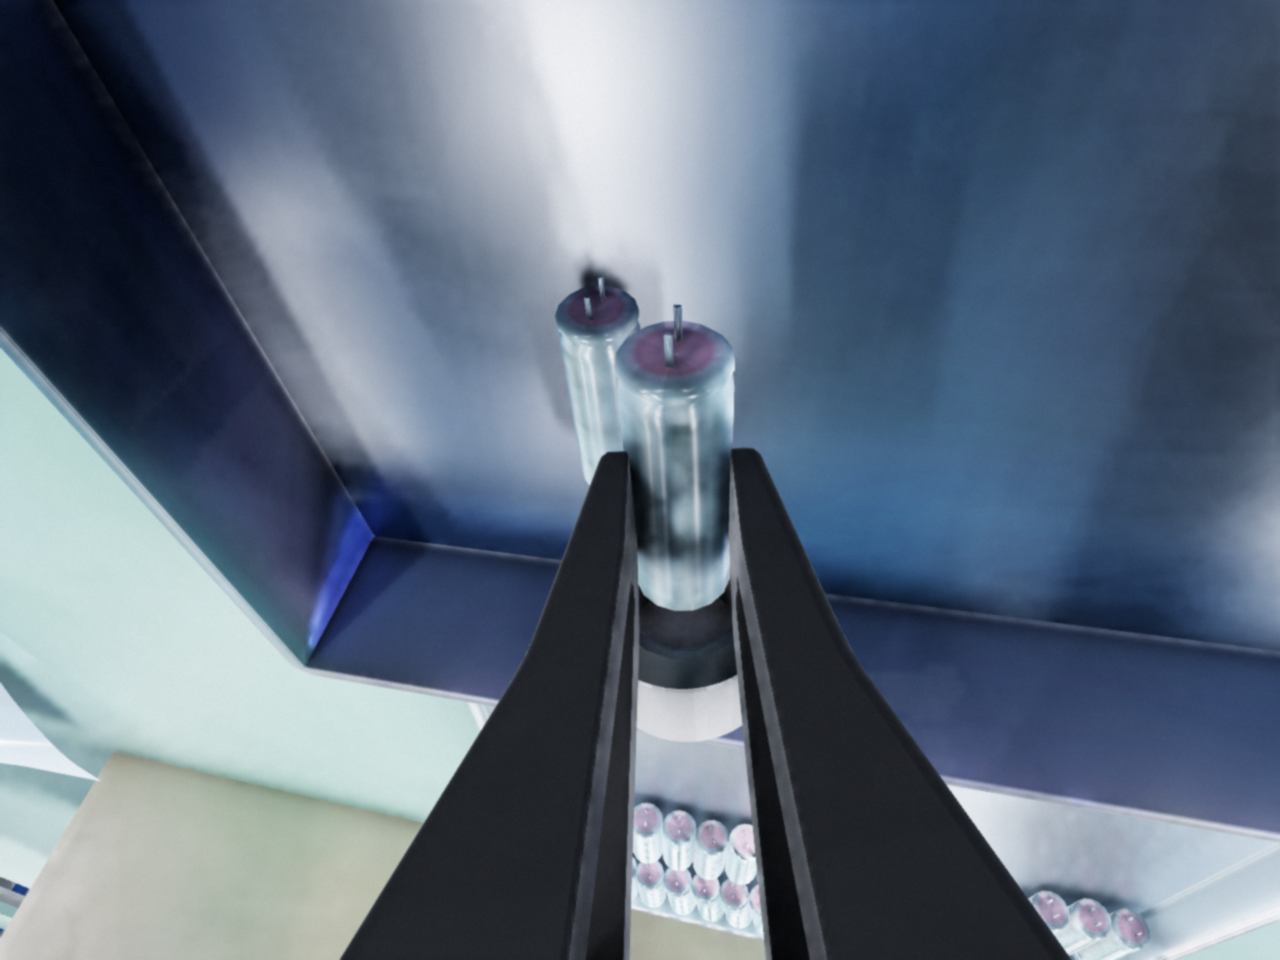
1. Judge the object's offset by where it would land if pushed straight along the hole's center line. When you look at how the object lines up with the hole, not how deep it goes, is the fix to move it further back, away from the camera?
No

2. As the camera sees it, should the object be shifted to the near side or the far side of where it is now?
the near side

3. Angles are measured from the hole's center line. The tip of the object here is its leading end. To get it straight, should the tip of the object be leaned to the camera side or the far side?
Lean it 5° to the far side.

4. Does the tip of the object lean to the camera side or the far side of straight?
It leans to the camera side, by 5°.

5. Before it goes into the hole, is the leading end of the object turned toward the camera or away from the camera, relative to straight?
toward
